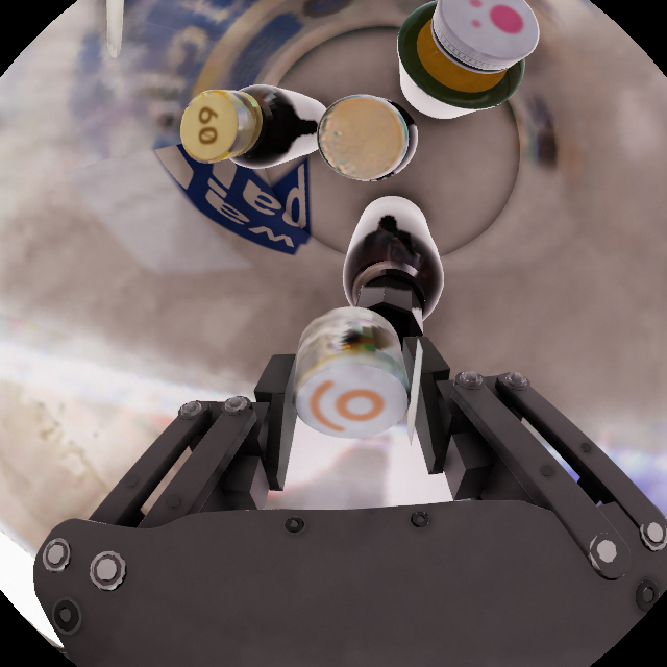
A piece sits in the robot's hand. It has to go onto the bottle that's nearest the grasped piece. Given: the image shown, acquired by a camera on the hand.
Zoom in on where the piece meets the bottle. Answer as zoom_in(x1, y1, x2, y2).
zoom_in(230, 260, 440, 470)
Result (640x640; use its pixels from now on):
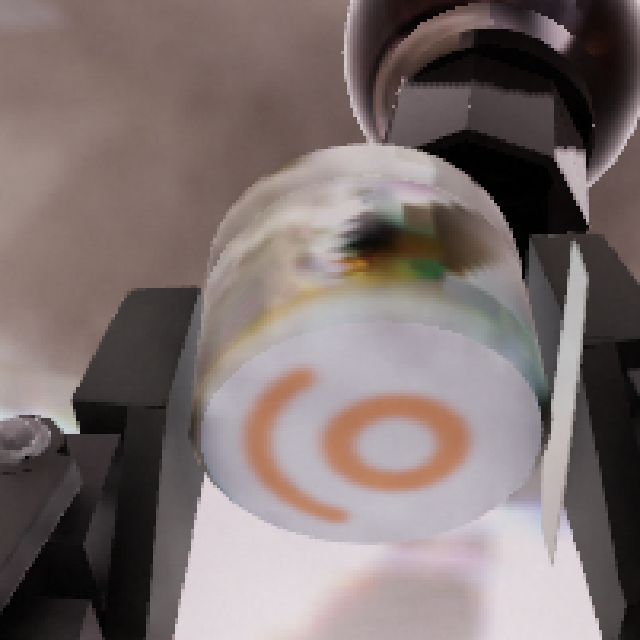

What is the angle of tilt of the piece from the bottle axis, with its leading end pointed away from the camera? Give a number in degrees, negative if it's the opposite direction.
5

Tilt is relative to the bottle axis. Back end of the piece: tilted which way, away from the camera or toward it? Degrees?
Toward the camera, 5°

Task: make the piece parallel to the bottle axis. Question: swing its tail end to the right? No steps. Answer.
No

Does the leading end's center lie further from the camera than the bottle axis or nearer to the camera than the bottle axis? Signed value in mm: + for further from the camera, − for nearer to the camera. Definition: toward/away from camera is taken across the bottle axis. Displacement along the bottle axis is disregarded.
-3.1
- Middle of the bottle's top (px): (472, 226)
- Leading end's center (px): (364, 285)
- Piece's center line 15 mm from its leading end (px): (369, 394)
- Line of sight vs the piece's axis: 39 degrees
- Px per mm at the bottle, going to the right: 8.7
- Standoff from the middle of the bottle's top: 15.9 mm
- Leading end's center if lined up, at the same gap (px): (461, 325)
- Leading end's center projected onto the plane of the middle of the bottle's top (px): (387, 190)
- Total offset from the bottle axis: 10.6 mm
